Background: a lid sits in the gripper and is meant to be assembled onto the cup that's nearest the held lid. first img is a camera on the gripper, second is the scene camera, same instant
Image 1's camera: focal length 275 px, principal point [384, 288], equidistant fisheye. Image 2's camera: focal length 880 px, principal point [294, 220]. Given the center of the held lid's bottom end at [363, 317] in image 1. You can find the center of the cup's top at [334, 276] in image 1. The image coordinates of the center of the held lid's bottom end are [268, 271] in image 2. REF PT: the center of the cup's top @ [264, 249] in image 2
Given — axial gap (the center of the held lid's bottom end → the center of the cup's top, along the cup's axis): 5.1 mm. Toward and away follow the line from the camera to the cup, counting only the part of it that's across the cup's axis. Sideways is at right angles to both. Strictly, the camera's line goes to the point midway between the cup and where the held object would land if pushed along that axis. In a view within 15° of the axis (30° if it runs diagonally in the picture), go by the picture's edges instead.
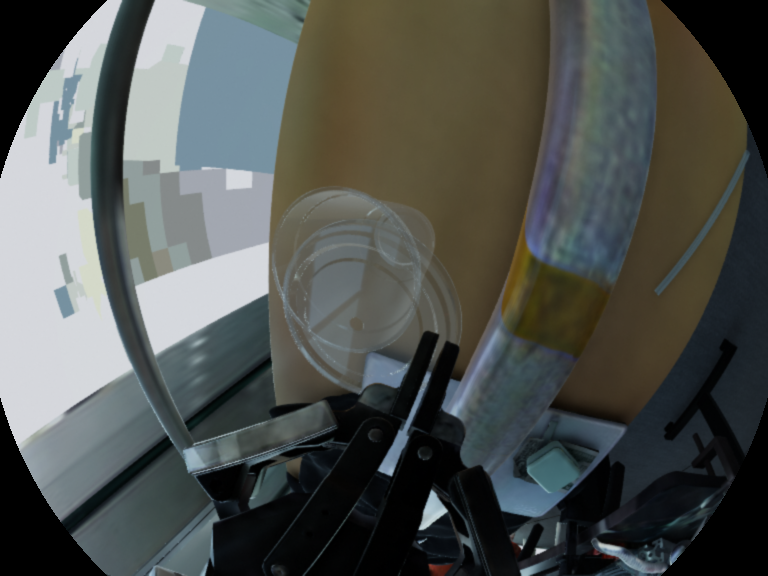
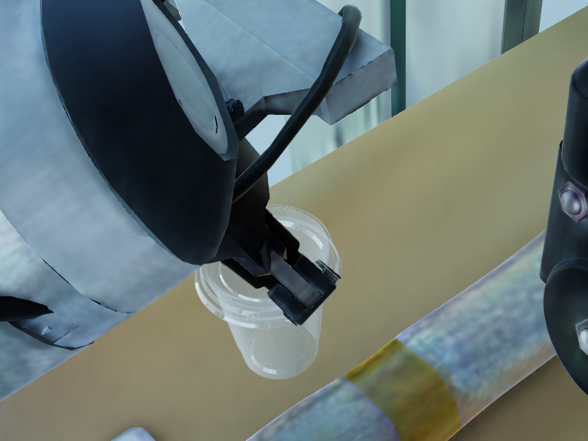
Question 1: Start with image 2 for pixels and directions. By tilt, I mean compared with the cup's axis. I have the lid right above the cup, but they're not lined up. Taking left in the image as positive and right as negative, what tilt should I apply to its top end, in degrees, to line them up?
2°

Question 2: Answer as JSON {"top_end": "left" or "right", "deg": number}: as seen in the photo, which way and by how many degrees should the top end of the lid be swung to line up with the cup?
{"top_end": "left", "deg": 2}

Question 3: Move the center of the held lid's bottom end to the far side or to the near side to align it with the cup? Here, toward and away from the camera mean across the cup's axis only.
Far side

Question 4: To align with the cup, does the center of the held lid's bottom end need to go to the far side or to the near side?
Far side

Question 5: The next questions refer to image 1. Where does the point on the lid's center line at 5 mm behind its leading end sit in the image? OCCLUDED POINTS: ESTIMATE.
[359, 321]

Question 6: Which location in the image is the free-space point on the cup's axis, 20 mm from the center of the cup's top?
[310, 289]

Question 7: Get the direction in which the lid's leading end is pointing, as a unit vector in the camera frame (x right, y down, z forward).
[0.36, -0.33, 0.87]

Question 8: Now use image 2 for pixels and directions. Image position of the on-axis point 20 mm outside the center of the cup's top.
[261, 228]

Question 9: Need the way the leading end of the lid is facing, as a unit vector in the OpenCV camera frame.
[0.06, 0.72, 0.69]

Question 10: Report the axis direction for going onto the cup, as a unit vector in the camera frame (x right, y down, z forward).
[0.09, 0.72, 0.68]

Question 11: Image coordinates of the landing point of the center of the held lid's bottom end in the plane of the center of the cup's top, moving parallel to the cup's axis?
[268, 276]

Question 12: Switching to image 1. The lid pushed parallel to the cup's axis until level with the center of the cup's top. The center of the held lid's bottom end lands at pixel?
[368, 313]
